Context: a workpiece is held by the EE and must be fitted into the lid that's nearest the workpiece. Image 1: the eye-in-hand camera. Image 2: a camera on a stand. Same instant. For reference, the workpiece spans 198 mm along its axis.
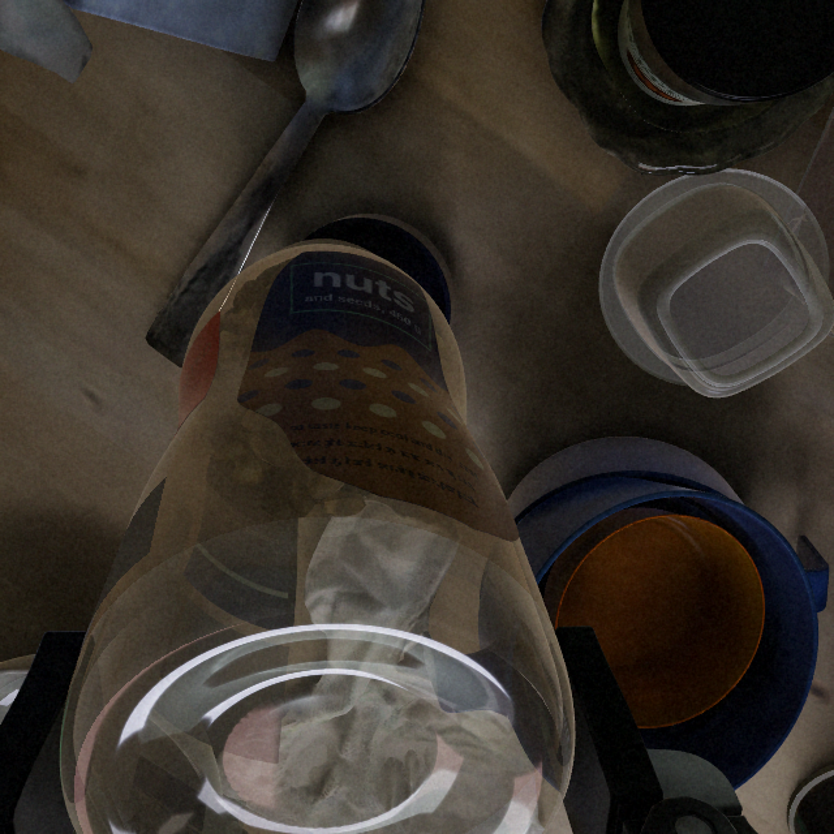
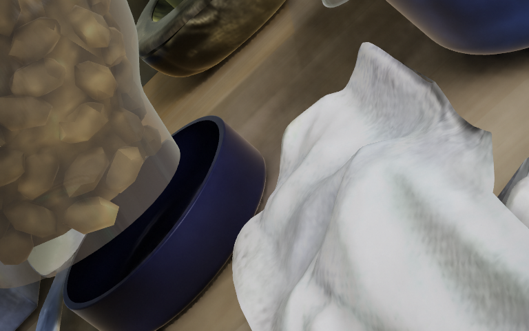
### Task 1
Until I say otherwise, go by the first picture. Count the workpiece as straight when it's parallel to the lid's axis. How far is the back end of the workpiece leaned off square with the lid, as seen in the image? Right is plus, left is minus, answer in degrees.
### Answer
14°
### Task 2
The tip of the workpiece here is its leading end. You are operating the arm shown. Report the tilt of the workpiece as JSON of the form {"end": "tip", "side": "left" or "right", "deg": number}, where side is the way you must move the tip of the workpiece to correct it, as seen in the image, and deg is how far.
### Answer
{"end": "tip", "side": "right", "deg": 14}
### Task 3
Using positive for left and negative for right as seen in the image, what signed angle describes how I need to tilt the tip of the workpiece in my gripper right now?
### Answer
-14°
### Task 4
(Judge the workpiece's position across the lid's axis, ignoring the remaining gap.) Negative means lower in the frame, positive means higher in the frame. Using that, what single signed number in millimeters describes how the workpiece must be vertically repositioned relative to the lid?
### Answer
+3 mm
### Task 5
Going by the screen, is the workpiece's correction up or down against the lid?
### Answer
The correction is up on the screen.
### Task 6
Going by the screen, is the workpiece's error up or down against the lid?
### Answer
The error is down on the screen.
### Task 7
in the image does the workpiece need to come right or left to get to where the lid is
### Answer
right
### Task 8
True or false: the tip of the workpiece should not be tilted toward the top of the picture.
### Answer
True
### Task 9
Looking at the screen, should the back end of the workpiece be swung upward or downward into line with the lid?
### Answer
upward
